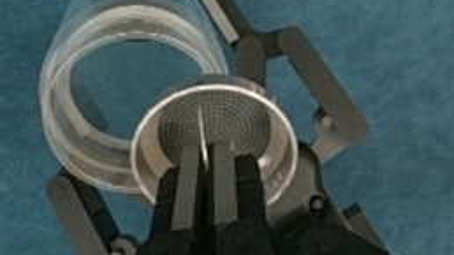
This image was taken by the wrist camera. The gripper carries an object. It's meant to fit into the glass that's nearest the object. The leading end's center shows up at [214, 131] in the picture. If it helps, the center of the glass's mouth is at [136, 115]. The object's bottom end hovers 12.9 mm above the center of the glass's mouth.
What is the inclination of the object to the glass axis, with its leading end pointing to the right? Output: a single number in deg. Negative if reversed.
+7.5
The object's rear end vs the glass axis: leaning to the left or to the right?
Left
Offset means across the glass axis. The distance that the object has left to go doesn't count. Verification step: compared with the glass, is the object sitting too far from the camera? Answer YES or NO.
YES
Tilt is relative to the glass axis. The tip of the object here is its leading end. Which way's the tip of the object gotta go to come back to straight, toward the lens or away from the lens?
Away
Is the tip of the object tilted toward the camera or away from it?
toward
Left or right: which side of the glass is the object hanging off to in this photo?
right
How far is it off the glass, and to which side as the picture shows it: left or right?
25 mm to the right
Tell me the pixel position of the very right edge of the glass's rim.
[217, 103]
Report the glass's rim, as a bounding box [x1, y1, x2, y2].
[51, 38, 217, 185]
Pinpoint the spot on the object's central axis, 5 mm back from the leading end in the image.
[214, 140]
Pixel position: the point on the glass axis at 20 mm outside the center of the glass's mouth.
[136, 143]
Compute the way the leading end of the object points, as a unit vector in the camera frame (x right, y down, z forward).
[-0.07, -0.38, 0.92]
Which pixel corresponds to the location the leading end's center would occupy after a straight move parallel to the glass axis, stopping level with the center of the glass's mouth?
[210, 114]
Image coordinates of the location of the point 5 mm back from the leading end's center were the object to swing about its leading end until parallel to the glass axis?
[216, 138]
